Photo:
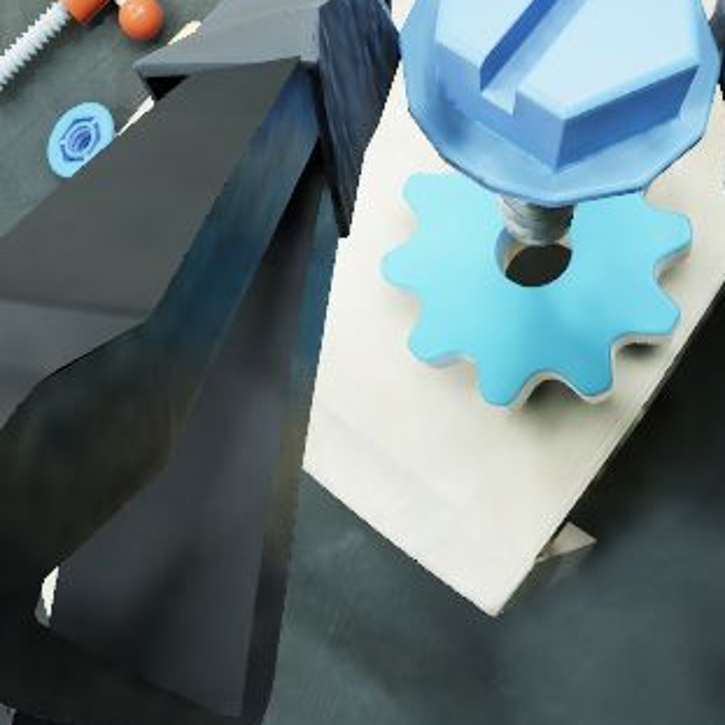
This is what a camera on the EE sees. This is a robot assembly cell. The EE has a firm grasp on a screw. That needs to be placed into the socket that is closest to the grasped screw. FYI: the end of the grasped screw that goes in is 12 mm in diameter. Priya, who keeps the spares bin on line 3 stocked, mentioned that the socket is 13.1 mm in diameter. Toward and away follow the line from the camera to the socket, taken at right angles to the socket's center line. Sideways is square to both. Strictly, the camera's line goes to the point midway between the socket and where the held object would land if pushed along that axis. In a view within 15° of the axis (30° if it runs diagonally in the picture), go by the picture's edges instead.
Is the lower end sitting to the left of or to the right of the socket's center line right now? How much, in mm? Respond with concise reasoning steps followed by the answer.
Lower end at (537,214), socket at (533,249)
Gap along the axis ≈ 14.3 mm
Pushed straight in, it lands at (549,242)
Its miss has a component of 17.2 px to the right
Scale that way ≈ 5.91 px/mm
Offset = 17.2 / 5.91 = 2.9 mm
So: right, 2.9 mm
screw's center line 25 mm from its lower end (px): (550,145)
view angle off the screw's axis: 21 degrees
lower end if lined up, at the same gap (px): (520,221)
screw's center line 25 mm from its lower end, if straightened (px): (510,146)
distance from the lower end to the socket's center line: 2.9 mm
